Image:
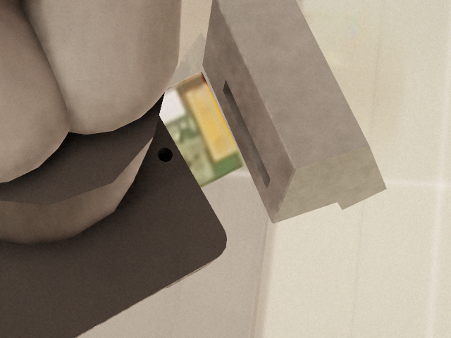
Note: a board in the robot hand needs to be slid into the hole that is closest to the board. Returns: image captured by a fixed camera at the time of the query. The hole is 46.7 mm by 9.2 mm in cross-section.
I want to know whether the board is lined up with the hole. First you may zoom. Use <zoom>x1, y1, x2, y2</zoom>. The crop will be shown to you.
<zoom>130, 0, 370, 240</zoom>
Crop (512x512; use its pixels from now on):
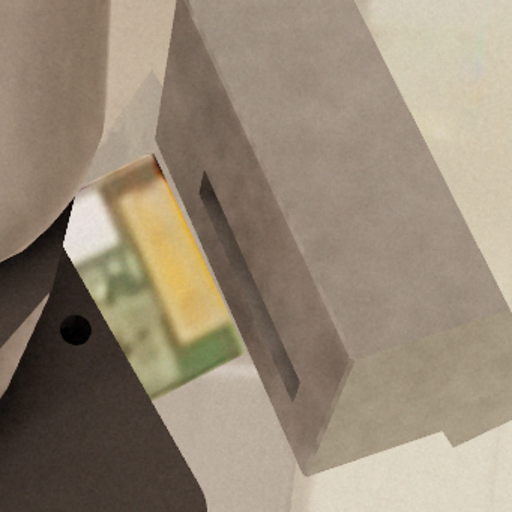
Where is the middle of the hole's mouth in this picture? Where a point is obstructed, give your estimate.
(247, 284)
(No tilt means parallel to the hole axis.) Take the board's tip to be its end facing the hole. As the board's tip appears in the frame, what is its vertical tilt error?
Tip tilted up
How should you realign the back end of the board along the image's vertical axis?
Tilt it up
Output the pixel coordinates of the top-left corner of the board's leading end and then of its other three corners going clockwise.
(150, 152), (157, 151), (246, 352), (239, 351)
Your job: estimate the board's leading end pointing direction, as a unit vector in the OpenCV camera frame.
[0.85, -0.45, 0.29]
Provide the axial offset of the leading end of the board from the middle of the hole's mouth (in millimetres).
6 mm
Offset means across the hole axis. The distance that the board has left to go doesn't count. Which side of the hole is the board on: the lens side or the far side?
the far side
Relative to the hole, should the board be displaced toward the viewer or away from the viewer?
Toward the viewer
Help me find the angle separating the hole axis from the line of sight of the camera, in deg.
74°
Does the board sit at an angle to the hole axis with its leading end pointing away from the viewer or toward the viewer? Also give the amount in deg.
Away, 3°
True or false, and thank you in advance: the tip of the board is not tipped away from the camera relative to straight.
False
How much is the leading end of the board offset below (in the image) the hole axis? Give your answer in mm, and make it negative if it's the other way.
-8
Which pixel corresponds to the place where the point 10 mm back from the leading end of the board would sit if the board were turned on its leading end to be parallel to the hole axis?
(149, 268)
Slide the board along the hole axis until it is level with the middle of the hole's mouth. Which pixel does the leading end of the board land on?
(229, 244)
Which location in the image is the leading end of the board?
(199, 253)
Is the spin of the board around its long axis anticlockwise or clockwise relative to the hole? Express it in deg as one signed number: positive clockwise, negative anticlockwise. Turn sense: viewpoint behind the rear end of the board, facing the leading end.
32
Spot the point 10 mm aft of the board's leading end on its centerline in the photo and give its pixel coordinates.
(153, 276)
